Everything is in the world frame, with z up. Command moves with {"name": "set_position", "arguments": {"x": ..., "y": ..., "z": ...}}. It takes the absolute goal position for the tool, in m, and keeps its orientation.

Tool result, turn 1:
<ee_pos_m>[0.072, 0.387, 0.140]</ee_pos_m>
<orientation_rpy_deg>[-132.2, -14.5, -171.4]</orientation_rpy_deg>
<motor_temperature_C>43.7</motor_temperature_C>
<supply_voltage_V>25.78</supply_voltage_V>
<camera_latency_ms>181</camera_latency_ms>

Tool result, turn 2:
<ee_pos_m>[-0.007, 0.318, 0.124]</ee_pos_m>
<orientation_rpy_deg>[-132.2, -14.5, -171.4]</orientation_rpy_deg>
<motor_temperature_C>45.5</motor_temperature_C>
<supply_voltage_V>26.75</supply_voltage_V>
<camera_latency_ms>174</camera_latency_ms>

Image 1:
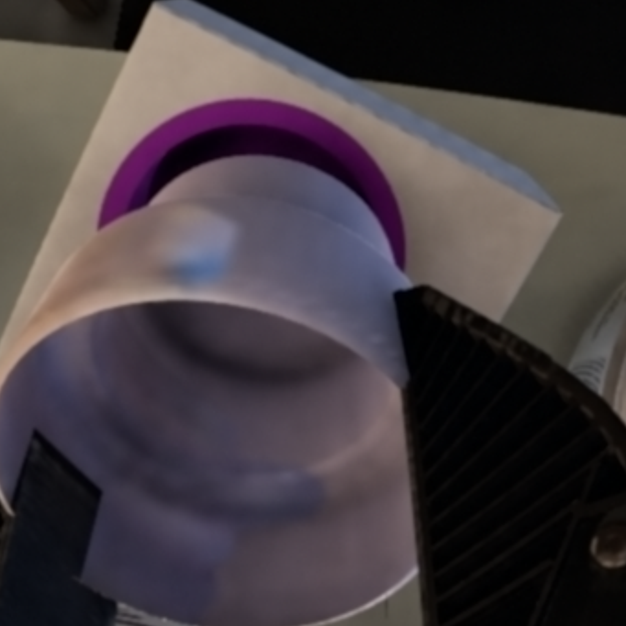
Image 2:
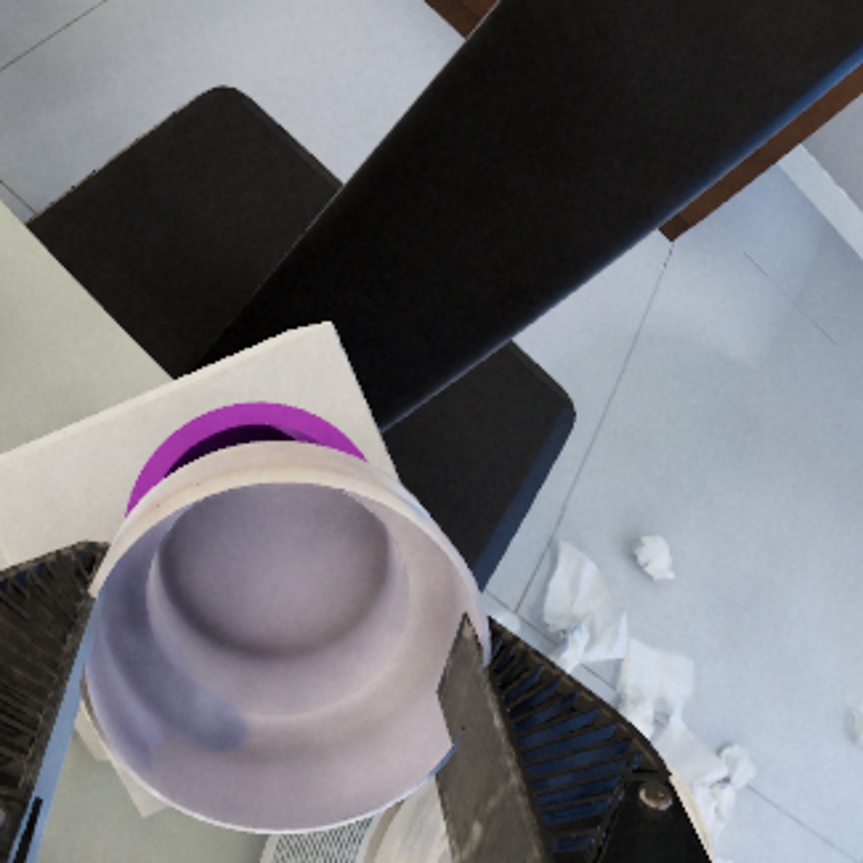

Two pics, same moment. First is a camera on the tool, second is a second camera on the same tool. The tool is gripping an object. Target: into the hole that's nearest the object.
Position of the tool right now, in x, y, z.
[-0.007, 0.318, 0.124]
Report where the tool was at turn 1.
[0.072, 0.387, 0.140]
